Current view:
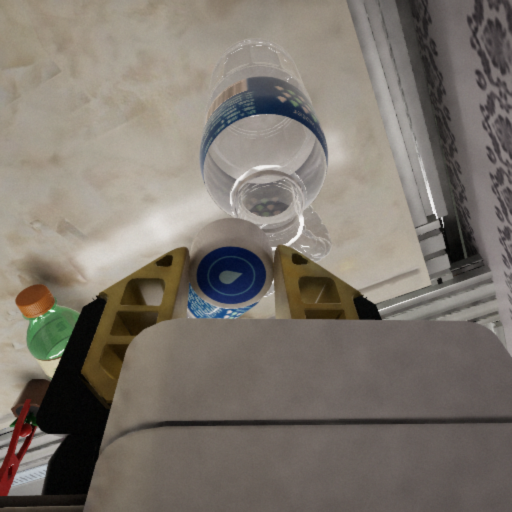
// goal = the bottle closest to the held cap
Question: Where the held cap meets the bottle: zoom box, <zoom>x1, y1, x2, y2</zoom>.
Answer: <zoom>120, 110, 350, 340</zoom>
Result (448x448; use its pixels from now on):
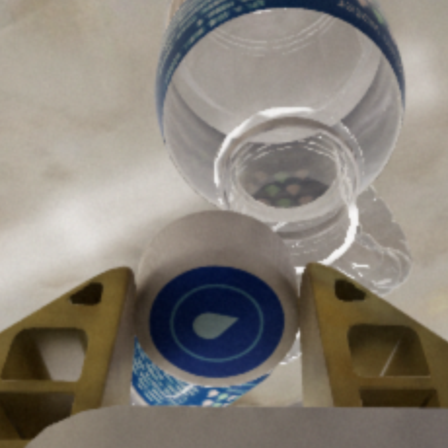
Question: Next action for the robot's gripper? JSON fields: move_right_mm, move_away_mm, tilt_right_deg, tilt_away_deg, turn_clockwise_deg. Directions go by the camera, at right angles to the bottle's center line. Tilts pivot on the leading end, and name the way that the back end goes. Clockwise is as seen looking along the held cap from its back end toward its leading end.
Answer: {"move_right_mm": 15.9, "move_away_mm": -3.9, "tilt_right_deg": -1, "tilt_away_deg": 9, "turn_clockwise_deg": 0}
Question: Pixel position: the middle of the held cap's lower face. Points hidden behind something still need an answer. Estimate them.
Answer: (217, 280)
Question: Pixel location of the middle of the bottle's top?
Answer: (294, 224)
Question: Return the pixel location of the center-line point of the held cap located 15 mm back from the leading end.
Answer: (216, 323)
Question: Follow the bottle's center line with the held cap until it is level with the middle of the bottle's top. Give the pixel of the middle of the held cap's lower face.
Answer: (217, 244)
